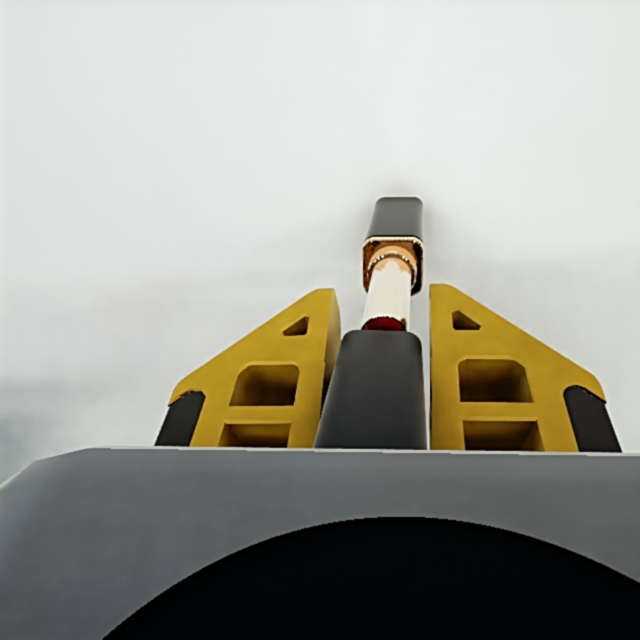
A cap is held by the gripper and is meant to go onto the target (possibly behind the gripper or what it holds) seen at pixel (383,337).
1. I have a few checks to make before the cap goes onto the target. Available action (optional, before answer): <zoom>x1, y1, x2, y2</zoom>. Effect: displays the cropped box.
<zoom>280, 280, 490, 490</zoom>
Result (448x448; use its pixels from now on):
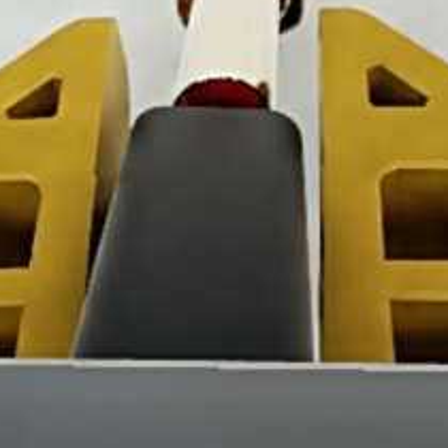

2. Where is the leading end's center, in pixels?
(214,186)

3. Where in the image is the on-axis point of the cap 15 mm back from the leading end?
(206,269)

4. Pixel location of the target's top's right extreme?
(274,129)

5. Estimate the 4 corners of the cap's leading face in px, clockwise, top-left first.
(129,104), (304,111), (296,266), (129,257)

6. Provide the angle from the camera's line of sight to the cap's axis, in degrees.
25 degrees

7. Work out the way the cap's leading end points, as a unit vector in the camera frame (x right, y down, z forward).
[0.13, -0.35, 0.93]

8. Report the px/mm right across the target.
11.4

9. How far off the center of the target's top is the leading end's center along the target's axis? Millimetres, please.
3.5 mm

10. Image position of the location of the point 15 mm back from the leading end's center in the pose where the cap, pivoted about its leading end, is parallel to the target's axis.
(202,281)

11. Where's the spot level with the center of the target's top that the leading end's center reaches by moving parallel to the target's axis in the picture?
(216,167)

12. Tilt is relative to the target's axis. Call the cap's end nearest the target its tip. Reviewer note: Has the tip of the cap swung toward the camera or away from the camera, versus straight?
The tip has swung 4° away from the camera.

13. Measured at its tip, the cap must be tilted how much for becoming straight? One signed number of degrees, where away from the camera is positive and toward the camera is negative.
-4°

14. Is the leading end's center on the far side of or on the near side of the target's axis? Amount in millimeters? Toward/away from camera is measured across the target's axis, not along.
Far side, 4.5 mm

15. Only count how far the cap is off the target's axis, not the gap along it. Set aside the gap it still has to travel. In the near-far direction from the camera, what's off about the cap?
It's too far from the camera.

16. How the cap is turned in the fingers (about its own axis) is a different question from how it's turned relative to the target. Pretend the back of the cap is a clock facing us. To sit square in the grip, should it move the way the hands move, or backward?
It should move backward, 3°.

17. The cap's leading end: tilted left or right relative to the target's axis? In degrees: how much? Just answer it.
Left, 1 degree

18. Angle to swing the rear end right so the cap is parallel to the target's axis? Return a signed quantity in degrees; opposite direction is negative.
-1
